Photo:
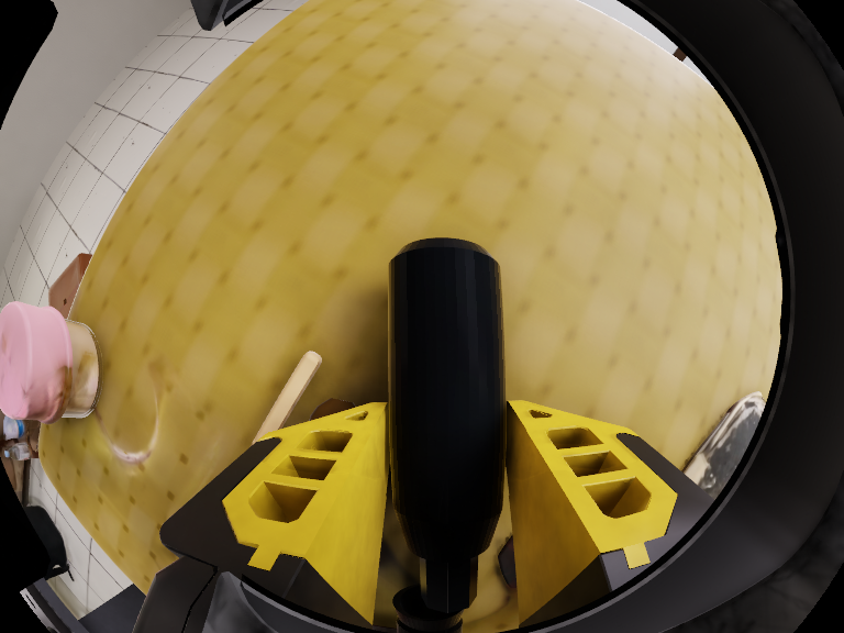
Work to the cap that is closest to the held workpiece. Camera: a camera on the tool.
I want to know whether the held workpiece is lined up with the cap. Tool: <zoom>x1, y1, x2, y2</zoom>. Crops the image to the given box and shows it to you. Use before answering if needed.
<zoom>310, 383, 560, 633</zoom>
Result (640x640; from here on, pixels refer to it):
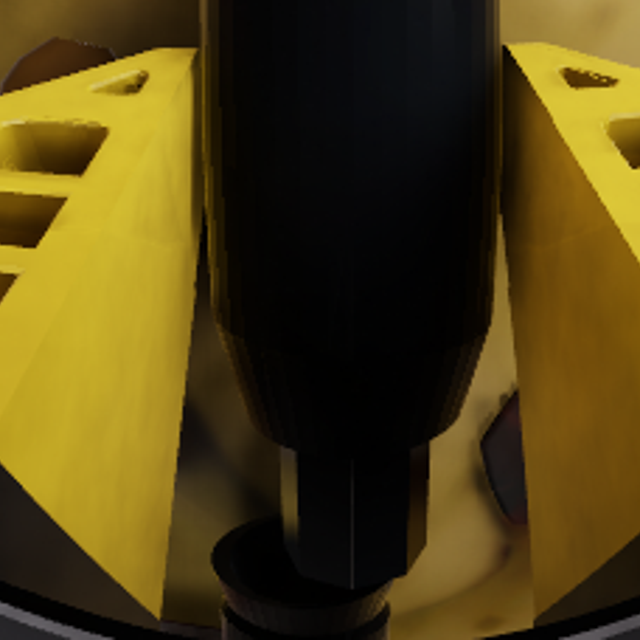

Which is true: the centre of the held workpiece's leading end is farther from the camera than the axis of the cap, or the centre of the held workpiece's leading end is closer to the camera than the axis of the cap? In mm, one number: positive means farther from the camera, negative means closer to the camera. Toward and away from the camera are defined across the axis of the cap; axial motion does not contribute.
-2.8

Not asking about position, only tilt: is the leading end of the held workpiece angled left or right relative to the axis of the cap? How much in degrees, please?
1° right

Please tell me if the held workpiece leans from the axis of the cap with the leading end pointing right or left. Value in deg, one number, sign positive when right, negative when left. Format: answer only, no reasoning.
1

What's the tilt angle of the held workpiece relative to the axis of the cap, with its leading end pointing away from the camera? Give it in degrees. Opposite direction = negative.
0
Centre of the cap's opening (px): (307, 557)
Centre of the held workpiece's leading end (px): (354, 547)
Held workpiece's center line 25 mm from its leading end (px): (356, 399)
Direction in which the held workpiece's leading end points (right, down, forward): [0.02, 0.99, -0.15]
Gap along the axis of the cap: 4.4 mm
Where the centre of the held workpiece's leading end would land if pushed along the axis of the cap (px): (353, 569)
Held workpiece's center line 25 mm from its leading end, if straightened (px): (360, 400)
